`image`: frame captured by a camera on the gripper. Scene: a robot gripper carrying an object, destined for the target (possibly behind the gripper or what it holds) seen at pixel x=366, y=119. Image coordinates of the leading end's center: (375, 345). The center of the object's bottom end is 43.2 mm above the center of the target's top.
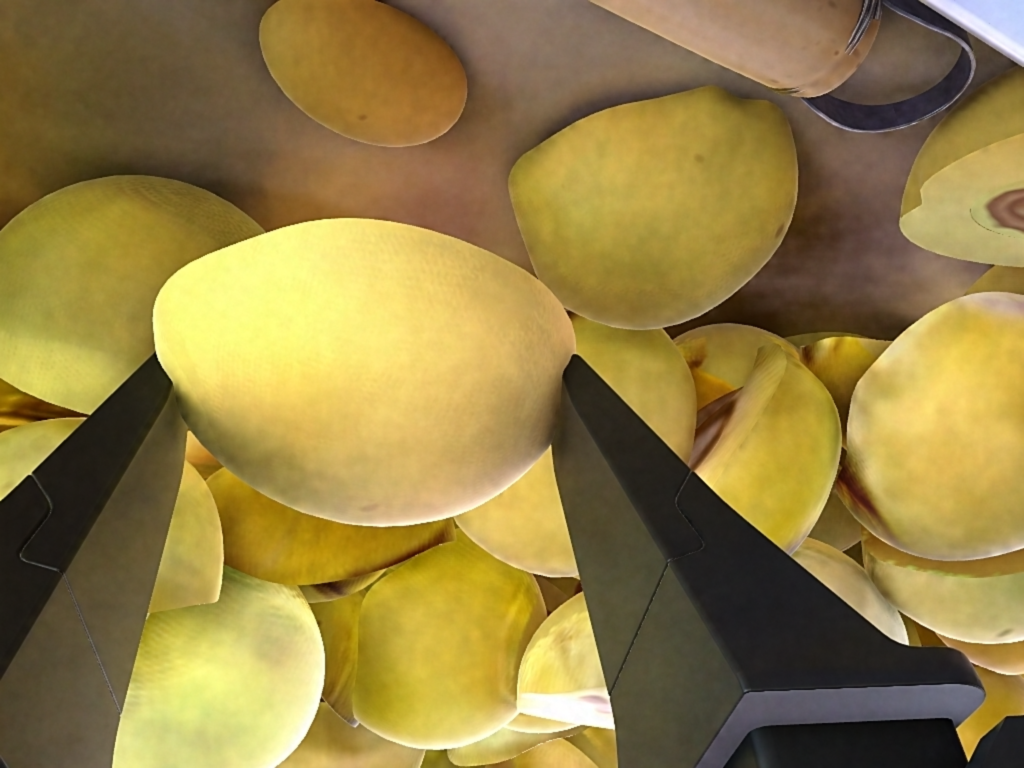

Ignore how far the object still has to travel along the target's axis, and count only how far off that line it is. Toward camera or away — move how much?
4.3 mm toward the camera.
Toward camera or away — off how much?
4.3 mm away from the camera.
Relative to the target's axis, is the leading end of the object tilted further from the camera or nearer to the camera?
Further
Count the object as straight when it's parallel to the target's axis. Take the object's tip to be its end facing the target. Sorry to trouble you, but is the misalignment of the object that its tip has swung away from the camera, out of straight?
Yes
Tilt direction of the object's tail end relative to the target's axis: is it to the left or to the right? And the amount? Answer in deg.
0 degrees
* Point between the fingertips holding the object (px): (376, 365)
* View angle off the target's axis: 50 degrees
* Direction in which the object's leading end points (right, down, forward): [-0.09, -0.86, 0.50]
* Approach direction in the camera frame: [-0.08, -0.90, 0.43]
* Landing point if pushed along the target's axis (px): (369, 135)
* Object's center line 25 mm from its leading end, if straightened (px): (378, 489)
